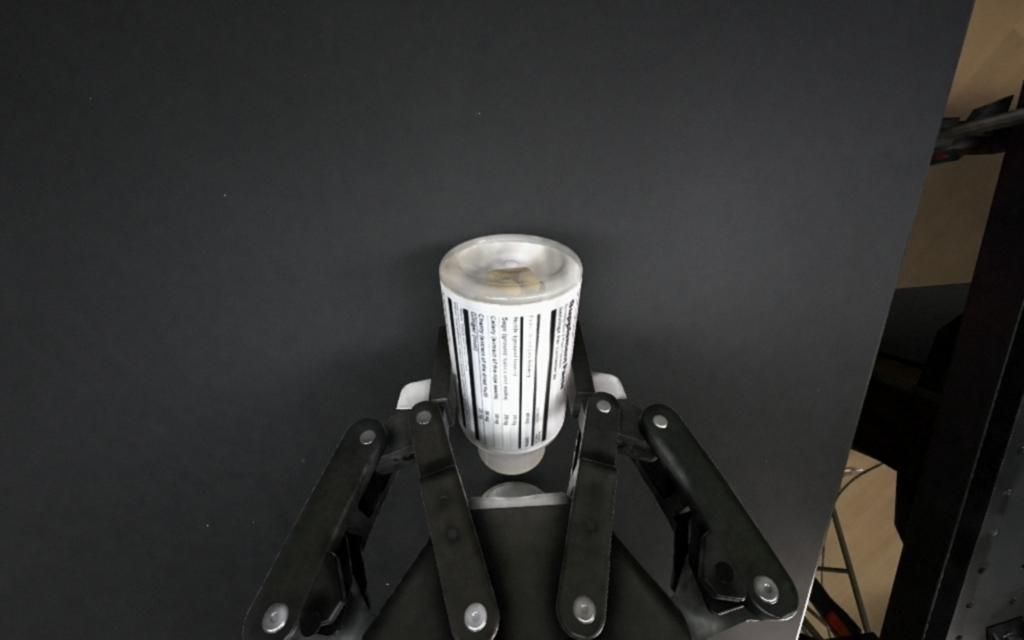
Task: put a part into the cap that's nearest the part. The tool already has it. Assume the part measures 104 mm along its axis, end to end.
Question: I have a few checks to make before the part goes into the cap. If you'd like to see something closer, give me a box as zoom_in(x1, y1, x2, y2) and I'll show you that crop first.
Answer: zoom_in(340, 190, 730, 580)
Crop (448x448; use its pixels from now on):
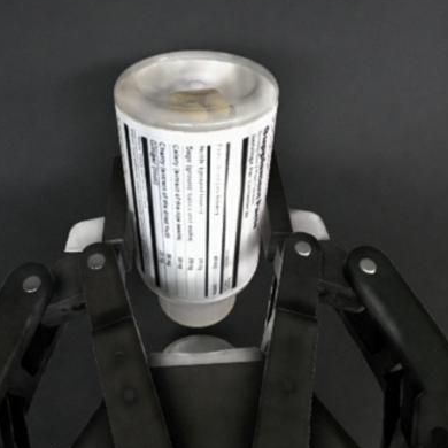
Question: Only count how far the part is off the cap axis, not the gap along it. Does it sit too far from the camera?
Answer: Yes.
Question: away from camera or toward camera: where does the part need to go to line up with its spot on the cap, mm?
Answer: toward camera, 3.2 mm
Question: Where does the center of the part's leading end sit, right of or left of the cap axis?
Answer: left
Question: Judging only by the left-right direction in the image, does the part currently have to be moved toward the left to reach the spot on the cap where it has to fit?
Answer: No
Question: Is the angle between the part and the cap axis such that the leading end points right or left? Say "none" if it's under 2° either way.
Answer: none
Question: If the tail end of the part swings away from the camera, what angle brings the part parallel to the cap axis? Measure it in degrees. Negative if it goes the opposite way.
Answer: 21.2
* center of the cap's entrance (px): [200, 364]
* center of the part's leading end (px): [197, 291]
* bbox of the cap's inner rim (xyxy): [162, 338, 238, 395]
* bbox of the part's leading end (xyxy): [158, 260, 235, 327]
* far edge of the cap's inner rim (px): [200, 338]
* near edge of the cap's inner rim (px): [201, 395]
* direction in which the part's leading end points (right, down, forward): [0.00, 0.82, 0.57]
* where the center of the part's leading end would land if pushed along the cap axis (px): [197, 359]
